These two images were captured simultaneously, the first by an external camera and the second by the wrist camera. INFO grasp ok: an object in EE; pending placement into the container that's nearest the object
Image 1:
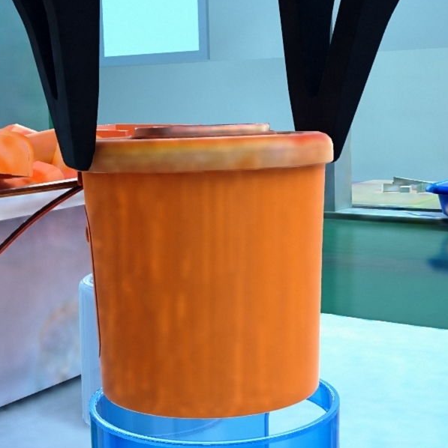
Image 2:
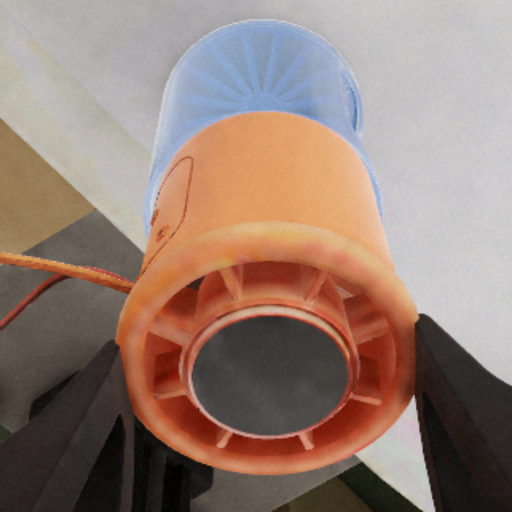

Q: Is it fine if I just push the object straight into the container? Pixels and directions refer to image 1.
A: No. Shift the object 1 mm to the right and 4 mm nearer to the camera. Then slide it straight in.
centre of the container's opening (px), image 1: (213, 397)
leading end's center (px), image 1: (210, 384)
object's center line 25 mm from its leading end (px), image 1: (206, 277)
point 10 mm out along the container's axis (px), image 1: (212, 354)
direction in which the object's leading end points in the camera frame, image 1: [0.03, 0.99, 0.11]
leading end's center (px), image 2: (265, 207)
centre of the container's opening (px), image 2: (263, 219)
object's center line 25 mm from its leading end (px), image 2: (266, 271)
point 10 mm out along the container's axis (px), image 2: (263, 244)
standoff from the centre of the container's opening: 2 mm
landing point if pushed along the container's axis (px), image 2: (265, 203)
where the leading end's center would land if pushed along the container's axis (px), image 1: (210, 391)
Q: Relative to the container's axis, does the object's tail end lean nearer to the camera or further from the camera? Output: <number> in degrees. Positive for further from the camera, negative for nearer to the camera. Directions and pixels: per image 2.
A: -1
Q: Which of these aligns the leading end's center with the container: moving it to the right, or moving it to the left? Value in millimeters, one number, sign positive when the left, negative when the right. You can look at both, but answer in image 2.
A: 1
